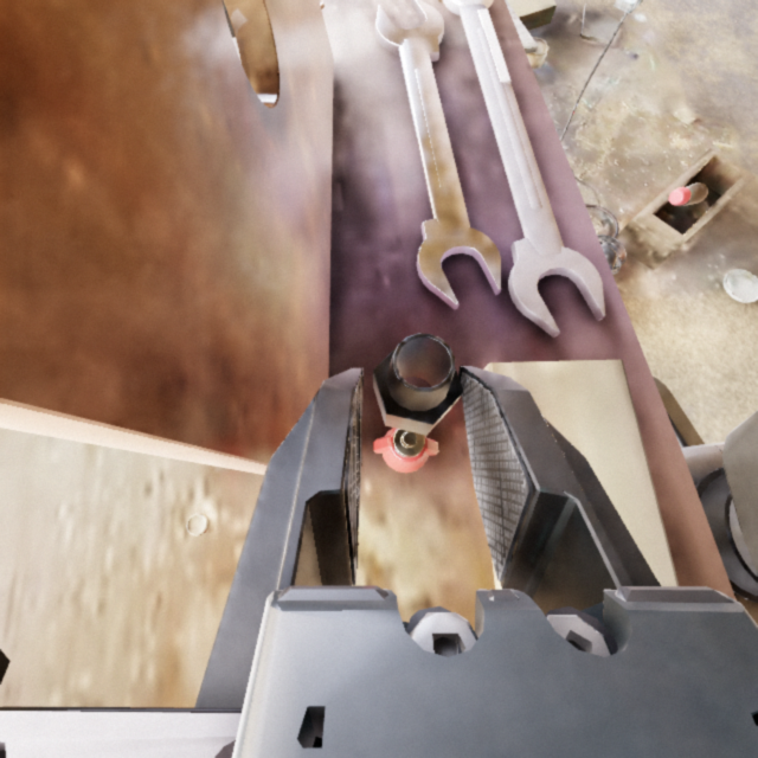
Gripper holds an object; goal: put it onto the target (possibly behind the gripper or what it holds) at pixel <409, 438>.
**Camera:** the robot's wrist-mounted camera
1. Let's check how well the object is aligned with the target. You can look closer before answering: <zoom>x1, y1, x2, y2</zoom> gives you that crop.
<zoom>330, 330, 480, 480</zoom>
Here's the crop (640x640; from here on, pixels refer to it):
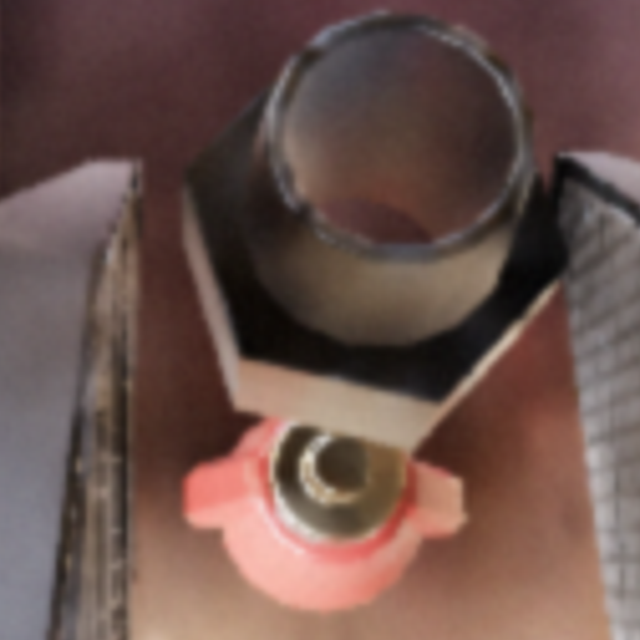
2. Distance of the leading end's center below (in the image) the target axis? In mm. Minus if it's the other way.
-10
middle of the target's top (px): (340, 464)
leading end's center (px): (354, 284)
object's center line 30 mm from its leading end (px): (400, 132)
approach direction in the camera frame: [-0.01, 0.32, 0.95]
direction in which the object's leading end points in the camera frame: [0.00, 0.32, 0.95]
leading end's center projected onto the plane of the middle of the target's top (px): (338, 333)
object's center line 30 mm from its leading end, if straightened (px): (404, 132)
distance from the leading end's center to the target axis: 10 mm
